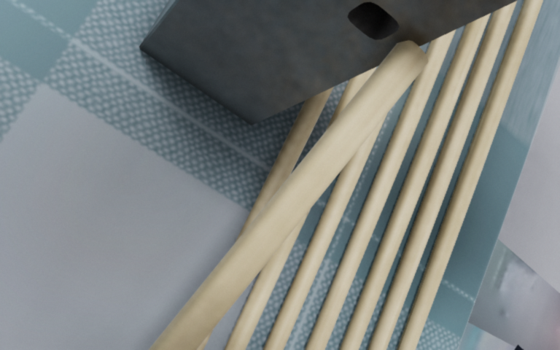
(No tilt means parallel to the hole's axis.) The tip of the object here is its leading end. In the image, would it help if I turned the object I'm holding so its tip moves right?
No
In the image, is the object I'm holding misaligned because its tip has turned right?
Yes
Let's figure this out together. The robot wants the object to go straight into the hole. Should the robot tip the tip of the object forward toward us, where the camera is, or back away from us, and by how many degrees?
Back away from us, 12 degrees.
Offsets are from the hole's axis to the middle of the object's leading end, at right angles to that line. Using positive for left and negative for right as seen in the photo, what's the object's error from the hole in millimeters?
-9 mm
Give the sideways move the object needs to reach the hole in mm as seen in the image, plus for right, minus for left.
-9 mm
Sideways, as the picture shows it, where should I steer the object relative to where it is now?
Further left
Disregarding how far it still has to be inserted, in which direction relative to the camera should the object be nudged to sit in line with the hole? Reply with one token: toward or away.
toward
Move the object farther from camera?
No
